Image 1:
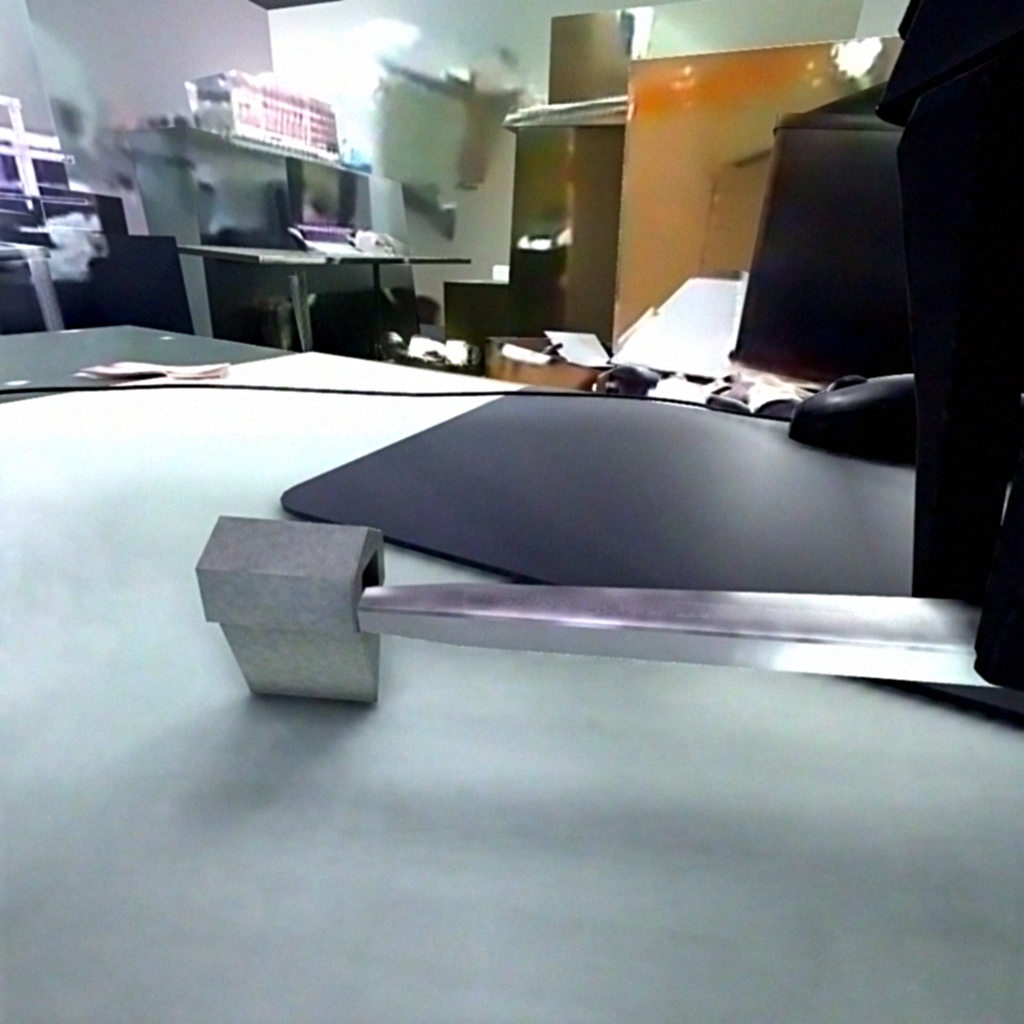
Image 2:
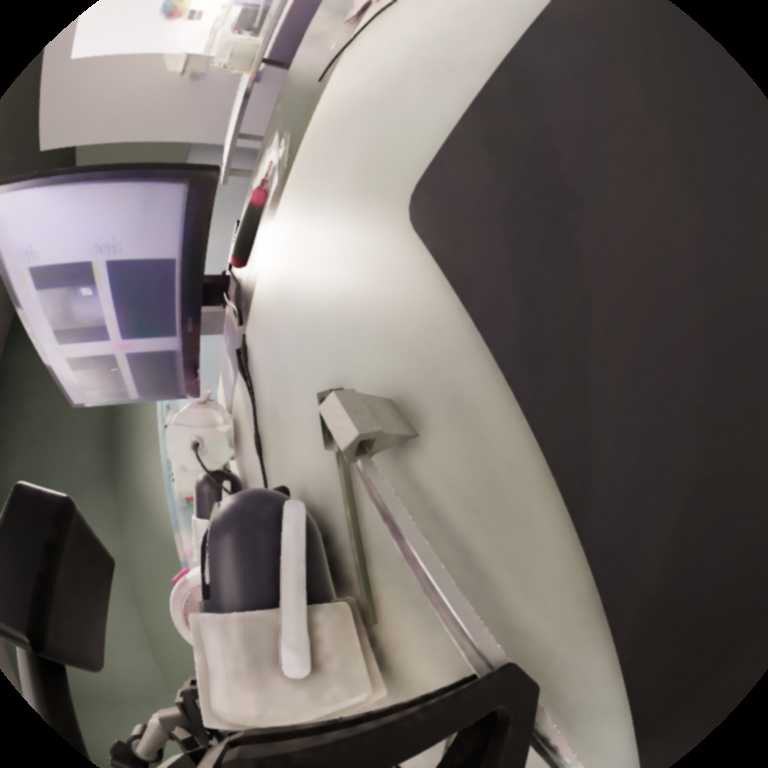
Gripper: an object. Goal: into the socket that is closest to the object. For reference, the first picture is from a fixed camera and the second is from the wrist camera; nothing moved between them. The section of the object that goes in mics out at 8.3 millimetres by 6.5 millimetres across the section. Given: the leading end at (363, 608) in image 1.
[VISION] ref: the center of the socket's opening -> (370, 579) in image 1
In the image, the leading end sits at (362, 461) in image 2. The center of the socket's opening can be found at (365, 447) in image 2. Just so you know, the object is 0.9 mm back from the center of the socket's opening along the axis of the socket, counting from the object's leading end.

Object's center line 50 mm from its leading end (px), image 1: (680, 625)
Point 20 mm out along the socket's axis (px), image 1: (487, 588)
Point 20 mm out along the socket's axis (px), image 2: (390, 488)
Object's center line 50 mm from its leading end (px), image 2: (428, 570)
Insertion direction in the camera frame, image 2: [-0.48, -0.61, 0.63]
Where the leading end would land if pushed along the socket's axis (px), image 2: (361, 460)
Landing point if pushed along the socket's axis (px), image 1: (357, 608)

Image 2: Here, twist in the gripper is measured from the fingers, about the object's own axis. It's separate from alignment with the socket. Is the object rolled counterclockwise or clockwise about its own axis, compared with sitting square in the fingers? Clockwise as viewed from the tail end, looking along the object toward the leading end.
Counterclockwise

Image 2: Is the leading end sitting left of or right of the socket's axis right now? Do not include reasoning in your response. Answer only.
Left

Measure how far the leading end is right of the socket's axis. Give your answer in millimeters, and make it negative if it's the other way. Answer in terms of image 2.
-4

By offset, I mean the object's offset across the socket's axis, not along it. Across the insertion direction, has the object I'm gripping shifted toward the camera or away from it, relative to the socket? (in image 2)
It has shifted away from the camera.

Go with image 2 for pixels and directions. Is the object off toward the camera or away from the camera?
away from the camera

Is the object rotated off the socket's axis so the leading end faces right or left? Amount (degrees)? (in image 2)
Right, 1°

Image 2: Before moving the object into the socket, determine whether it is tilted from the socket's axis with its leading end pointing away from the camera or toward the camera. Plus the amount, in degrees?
Away, 1°
